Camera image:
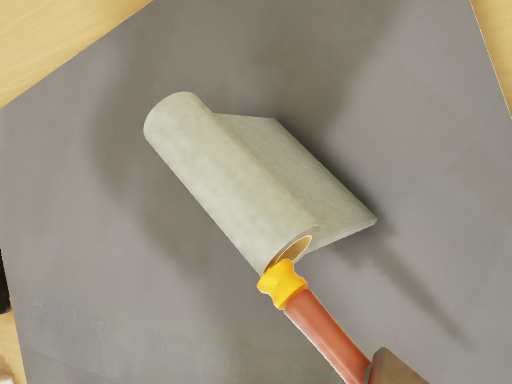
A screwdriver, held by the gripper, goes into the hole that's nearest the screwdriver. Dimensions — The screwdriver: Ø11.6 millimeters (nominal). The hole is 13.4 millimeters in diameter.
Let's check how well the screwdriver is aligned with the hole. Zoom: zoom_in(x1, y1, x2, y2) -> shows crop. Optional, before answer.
zoom_in(170, 184, 370, 384)
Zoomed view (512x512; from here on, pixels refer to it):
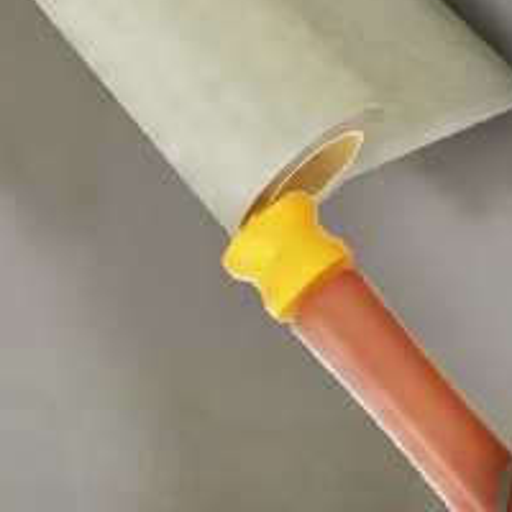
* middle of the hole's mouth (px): (313, 177)
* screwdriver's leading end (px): (260, 224)
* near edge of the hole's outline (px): (303, 163)
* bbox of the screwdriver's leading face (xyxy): [218, 186, 302, 261]
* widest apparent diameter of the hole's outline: 121 px
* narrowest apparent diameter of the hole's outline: 31 px
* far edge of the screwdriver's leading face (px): (269, 232)
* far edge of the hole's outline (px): (322, 189)
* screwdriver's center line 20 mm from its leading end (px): (389, 373)
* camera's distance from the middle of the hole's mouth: 13.5 cm
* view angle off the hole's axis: 75°
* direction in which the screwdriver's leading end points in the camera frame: [-0.63, -0.68, 0.37]
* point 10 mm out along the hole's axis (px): (373, 245)
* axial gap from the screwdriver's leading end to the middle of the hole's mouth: 1.4 mm
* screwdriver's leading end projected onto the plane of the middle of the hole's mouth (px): (252, 214)
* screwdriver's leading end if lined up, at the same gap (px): (321, 186)
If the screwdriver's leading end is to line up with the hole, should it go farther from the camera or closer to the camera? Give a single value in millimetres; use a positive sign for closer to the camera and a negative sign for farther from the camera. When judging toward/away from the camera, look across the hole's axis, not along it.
-5.1
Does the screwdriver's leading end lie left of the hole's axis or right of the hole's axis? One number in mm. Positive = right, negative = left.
-7.6
